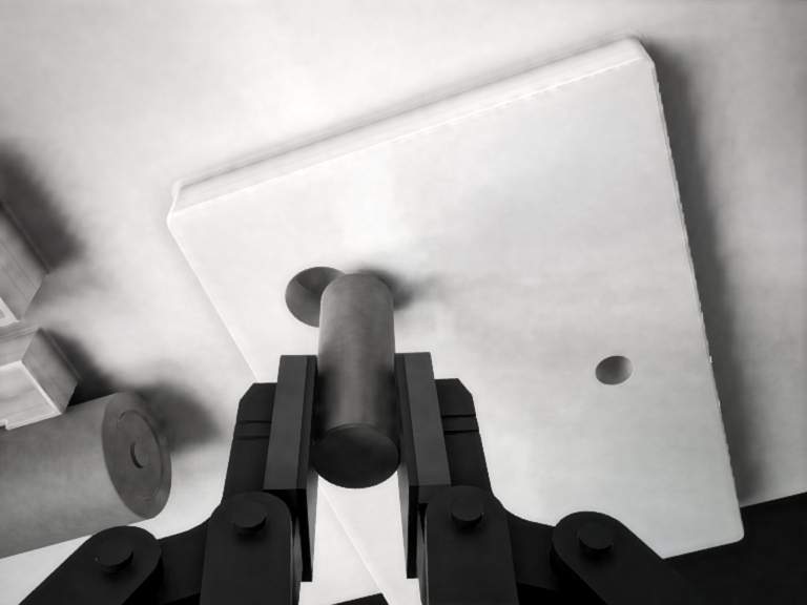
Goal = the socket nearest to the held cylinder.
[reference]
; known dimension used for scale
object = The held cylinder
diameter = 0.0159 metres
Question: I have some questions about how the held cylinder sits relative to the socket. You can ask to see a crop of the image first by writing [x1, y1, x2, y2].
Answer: [190, 170, 540, 520]
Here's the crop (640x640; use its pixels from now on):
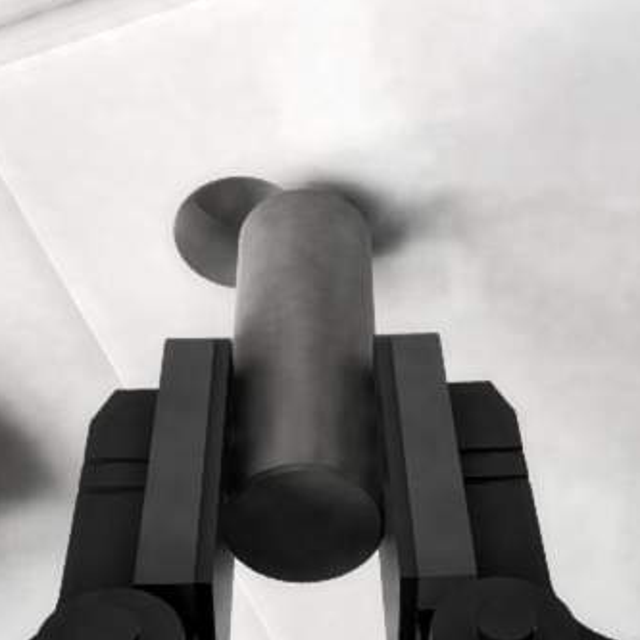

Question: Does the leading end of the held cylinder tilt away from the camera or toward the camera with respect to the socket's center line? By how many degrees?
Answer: away, 1°

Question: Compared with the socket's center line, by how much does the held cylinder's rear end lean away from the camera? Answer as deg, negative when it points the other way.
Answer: -1

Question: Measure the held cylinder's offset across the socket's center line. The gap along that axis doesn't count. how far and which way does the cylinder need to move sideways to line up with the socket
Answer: 7.7 mm left

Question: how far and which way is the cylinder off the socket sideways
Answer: 7.7 mm right

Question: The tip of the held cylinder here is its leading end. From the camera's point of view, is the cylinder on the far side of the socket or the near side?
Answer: The near side

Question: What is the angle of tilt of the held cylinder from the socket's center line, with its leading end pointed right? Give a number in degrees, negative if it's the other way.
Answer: -1

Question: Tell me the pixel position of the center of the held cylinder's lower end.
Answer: (304, 241)

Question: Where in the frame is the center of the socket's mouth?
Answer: (242, 234)

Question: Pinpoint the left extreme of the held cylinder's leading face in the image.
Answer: (239, 238)

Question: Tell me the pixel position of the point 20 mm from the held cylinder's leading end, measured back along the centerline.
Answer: (304, 342)

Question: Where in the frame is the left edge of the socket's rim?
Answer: (174, 229)

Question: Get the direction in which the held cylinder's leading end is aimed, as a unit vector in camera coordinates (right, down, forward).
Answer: [-0.04, -0.56, 0.83]

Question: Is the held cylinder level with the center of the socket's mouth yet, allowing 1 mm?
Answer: no

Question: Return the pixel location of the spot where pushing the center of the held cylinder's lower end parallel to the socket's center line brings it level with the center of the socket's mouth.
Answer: (305, 224)

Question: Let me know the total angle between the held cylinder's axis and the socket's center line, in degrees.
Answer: 2°
